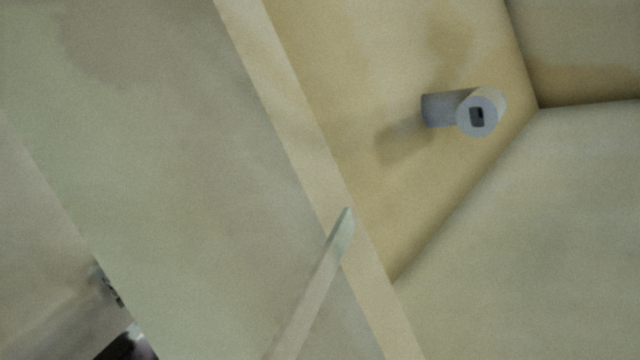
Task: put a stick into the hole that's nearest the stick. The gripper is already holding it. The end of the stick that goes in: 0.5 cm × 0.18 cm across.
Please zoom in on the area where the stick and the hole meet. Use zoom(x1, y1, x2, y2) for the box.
zoom(240, 60, 500, 320)
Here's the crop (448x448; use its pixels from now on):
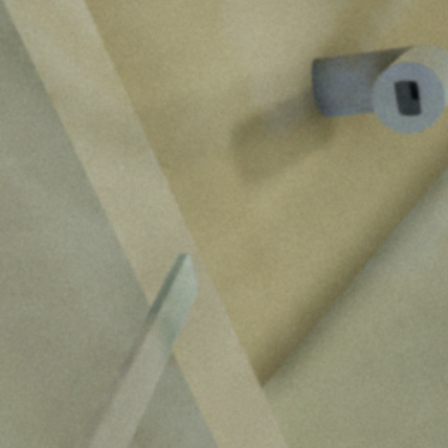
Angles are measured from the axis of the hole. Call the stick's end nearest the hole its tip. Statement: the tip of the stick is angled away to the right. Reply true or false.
false
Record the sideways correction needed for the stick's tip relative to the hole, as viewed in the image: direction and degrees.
Right, 5°
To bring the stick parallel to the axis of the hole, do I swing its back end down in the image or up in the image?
Up
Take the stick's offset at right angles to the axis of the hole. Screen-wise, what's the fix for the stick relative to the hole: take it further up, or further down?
Take it further down on the screen.
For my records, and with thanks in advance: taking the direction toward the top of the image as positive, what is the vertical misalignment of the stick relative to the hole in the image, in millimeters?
+3 mm
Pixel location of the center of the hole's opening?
(407, 98)
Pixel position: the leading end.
(188, 272)
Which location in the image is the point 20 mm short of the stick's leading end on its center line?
(148, 340)
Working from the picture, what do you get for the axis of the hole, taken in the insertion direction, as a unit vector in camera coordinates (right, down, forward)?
[0.31, -0.21, 0.93]
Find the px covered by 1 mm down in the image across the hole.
4.4
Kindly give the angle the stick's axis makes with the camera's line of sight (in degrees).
22
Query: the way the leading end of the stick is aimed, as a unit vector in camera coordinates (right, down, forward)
[0.22, -0.27, 0.94]
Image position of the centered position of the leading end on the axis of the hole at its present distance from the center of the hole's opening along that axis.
(228, 304)
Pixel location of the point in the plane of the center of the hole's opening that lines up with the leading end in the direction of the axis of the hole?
(388, 83)
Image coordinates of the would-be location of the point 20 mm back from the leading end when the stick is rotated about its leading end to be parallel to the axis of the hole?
(128, 328)
